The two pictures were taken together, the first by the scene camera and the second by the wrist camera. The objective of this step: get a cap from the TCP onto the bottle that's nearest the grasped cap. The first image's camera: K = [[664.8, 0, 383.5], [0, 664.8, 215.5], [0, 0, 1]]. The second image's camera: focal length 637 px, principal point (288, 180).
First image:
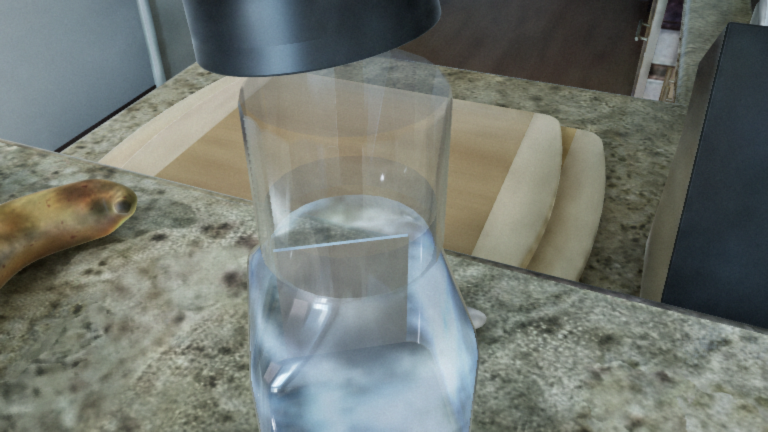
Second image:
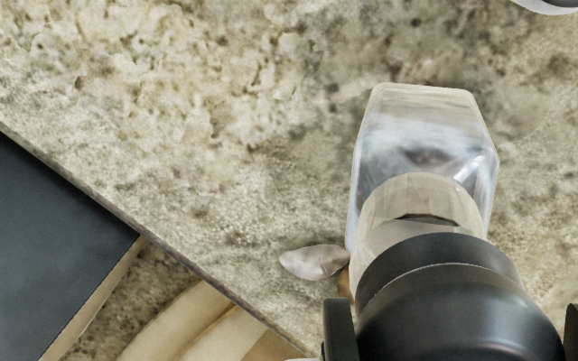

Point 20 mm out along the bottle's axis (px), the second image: (420, 316)
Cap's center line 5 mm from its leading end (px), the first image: (313, 6)
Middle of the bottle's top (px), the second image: (420, 281)
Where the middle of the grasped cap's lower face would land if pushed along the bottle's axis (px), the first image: (322, 87)
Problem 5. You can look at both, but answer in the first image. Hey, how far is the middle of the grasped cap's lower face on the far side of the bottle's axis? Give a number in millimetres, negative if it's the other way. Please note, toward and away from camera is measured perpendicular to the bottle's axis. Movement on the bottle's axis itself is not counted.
-1.0
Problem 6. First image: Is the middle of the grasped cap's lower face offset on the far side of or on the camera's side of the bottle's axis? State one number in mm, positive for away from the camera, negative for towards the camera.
-1.0
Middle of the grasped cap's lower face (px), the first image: (318, 32)
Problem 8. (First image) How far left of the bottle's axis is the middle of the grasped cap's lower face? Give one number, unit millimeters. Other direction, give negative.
+4.8
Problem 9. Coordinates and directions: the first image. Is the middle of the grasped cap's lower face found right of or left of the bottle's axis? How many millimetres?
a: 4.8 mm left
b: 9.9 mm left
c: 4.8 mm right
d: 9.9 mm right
a
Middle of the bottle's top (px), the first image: (345, 84)
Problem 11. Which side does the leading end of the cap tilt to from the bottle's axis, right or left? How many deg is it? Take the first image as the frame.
Right, 9 deg
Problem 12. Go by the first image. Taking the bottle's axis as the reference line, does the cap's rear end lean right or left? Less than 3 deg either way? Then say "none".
Left
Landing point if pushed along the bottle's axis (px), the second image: (436, 282)
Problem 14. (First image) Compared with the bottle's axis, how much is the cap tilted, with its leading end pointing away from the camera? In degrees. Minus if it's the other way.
-7
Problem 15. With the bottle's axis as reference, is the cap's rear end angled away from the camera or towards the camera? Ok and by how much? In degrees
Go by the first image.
Away, 7 deg
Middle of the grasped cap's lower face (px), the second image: (437, 301)
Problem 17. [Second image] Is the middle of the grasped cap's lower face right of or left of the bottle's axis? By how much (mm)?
Right, 4.9 mm
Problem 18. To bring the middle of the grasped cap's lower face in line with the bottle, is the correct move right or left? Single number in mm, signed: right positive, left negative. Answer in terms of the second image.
-4.9
